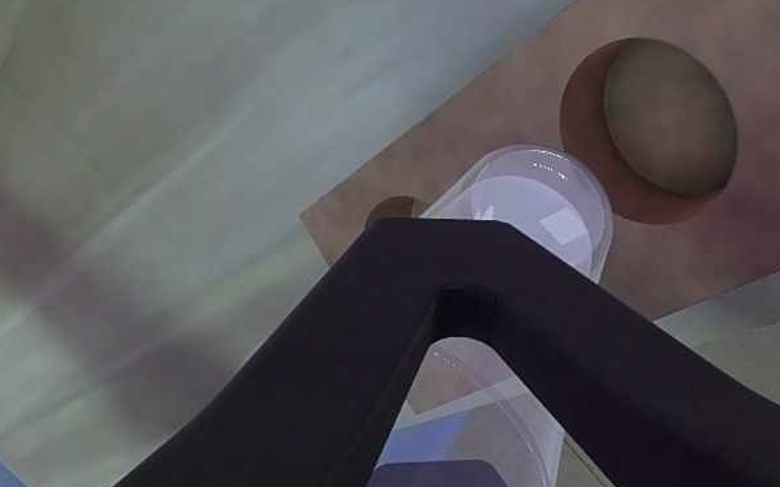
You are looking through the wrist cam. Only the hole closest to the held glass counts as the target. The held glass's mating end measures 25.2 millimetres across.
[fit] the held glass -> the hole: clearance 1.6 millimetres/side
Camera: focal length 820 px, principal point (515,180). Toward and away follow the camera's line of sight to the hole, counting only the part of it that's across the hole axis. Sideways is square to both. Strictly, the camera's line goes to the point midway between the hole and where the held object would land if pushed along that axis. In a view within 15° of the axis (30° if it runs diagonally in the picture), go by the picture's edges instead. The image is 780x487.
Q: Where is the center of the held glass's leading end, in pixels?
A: (537,212)
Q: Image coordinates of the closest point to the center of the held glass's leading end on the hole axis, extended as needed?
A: (615,150)
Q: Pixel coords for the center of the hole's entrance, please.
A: (642,134)
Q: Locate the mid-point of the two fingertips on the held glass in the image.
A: (436,362)
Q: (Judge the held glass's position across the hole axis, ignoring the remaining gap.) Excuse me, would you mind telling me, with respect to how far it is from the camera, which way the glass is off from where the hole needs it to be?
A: Too far from the camera
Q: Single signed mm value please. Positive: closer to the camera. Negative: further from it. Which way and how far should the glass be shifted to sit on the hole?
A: 17.6
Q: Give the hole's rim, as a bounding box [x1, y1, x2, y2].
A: [559, 37, 737, 224]
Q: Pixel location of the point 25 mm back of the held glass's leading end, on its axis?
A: (483,301)
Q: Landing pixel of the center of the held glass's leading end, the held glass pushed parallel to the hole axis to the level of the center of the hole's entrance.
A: (566,194)
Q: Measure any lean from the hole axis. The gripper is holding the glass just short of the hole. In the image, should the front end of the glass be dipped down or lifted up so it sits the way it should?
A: down
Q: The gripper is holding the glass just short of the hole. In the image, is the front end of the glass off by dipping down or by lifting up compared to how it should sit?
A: up
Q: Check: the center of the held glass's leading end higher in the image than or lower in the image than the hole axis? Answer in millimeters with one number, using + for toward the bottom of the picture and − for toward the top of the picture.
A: +1.6
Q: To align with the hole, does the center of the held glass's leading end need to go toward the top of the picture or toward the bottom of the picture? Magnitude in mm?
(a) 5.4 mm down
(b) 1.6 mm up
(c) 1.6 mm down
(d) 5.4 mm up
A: b
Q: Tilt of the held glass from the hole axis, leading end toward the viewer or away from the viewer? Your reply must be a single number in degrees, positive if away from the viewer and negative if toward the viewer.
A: +10
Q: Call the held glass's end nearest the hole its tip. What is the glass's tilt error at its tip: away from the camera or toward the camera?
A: The tip is off by 10° away from the camera.
